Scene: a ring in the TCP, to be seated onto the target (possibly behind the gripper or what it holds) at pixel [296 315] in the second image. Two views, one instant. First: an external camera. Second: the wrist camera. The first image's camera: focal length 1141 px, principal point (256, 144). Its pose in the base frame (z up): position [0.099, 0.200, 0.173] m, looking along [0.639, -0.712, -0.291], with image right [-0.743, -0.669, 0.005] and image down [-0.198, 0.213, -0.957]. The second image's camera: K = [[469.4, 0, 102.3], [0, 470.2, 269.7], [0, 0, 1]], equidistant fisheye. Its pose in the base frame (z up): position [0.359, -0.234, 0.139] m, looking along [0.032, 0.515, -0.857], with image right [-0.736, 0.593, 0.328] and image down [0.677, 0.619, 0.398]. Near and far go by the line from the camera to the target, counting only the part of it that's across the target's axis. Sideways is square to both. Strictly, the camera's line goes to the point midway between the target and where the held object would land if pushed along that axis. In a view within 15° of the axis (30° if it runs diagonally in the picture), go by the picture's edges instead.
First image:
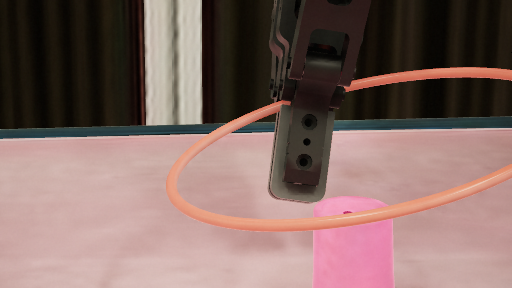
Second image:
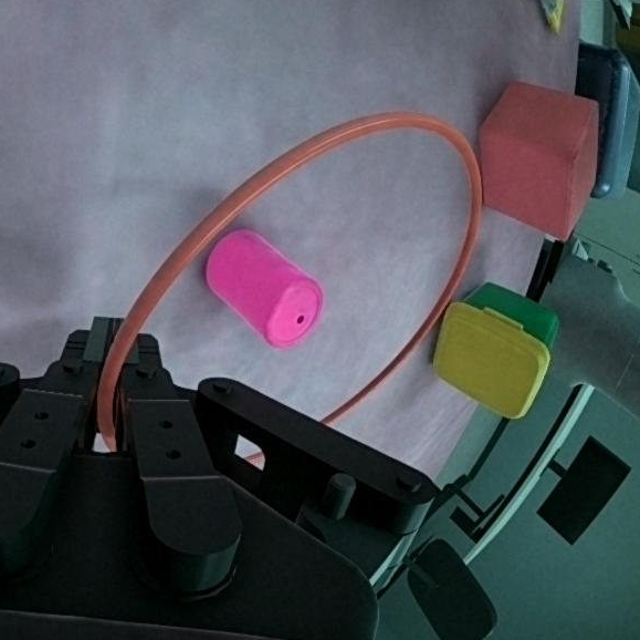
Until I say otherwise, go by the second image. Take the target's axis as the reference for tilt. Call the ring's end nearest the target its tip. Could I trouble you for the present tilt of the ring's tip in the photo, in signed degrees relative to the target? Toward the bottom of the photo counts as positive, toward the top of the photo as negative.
-11°
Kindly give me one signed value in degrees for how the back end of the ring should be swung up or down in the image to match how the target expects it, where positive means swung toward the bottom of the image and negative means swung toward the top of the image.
-11°
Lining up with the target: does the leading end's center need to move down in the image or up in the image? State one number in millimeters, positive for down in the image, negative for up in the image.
0
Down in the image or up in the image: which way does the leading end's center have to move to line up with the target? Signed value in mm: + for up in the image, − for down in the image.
0
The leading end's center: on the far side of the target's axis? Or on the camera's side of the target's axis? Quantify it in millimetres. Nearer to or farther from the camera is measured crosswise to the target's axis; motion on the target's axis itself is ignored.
camera's side, 11 mm
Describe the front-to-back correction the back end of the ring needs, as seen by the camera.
Leaning toward the camera
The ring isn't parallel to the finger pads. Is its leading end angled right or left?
left
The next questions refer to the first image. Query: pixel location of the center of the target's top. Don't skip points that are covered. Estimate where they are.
(352, 208)
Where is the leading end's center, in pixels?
(366, 144)
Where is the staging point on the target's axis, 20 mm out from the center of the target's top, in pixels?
(354, 154)
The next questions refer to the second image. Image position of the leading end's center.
(321, 334)
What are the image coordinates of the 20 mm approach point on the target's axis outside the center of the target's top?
(333, 344)
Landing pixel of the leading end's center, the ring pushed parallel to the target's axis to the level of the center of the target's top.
(281, 304)
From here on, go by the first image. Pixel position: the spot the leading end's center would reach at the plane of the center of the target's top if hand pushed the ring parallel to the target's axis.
(364, 199)
